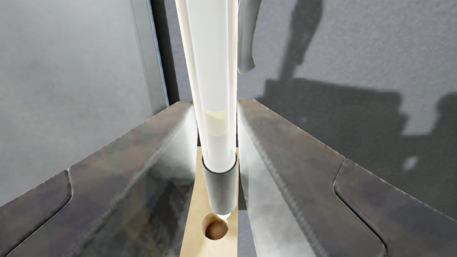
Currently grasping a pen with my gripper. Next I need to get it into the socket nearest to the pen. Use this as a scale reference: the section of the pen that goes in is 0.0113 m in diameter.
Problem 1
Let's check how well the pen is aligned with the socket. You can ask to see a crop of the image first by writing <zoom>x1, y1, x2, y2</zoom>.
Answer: <zoom>190, 157, 290, 257</zoom>
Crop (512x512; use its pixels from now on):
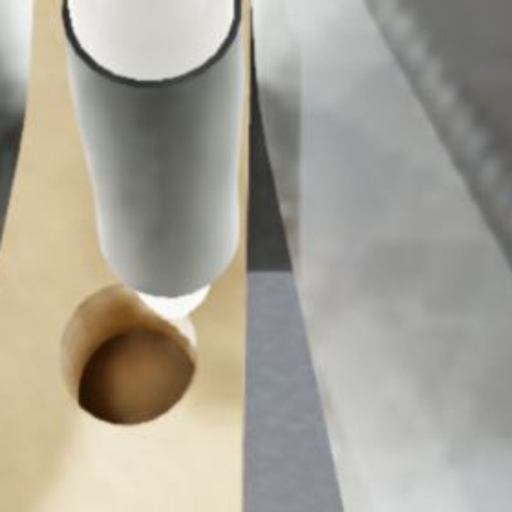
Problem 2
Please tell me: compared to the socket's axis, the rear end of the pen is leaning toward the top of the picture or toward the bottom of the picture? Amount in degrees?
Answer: up, 4°
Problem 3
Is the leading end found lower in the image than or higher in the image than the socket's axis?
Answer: higher
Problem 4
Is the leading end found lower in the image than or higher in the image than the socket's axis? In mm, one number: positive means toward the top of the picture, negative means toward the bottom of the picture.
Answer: 3.5
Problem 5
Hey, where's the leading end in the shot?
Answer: (174, 298)
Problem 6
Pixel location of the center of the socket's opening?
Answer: (128, 352)
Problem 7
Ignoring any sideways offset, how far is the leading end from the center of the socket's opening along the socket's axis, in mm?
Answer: Can't tell exactly from nearly end-on: probably 0 to 8 mm. A side view would help.
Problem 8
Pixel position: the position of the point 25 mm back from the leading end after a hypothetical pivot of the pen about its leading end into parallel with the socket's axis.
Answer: (164, 220)
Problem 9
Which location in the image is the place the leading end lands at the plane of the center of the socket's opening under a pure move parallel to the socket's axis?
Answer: (176, 314)
